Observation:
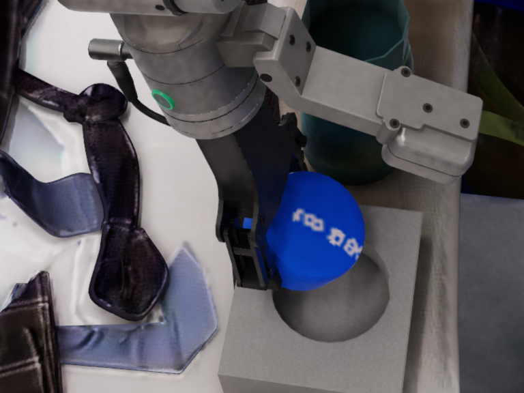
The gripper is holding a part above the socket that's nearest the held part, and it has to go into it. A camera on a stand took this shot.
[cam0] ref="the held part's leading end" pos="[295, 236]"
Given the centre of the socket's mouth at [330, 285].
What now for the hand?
Tilt the part's top 26° to the left and 7° further from the camera, pivoting on its leading end. Move the part 20.3 mm to the right and 27.3 mm nearer to the camera. Then push it straight in.

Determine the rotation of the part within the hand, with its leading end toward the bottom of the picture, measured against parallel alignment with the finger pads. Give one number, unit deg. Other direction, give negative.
0
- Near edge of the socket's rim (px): [335, 342]
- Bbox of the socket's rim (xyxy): [271, 232, 390, 342]
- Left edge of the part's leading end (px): [242, 231]
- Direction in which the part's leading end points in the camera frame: [-0.37, 0.35, 0.86]
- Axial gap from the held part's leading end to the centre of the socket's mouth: 20.9 mm
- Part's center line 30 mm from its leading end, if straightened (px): [293, 215]
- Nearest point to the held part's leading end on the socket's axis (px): [330, 272]
